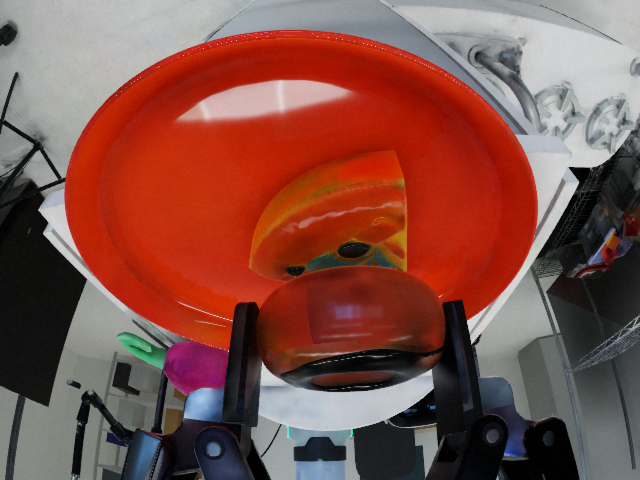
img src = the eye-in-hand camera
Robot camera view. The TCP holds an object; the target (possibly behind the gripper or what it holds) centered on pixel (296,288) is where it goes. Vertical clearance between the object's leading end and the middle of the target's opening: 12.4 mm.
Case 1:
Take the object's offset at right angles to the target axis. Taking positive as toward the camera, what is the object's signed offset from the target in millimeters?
+9.4 mm
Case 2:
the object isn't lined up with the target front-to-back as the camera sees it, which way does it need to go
back, away from the camera
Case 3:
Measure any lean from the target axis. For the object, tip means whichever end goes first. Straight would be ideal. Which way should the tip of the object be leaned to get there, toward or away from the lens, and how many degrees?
Away from the lens, 2°
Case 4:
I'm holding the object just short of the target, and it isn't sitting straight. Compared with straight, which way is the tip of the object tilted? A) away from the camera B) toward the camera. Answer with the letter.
B
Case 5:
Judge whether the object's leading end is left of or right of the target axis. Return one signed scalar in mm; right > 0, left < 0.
18.6
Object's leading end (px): (348, 305)
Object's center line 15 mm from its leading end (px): (350, 346)
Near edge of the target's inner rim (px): (268, 38)
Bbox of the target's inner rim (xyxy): [71, 39, 530, 359]
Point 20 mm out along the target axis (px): (295, 336)
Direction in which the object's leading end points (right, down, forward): [0.00, -0.80, 0.61]
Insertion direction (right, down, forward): [-0.01, -0.78, 0.63]
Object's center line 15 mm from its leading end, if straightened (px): (350, 346)
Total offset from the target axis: 20.8 mm
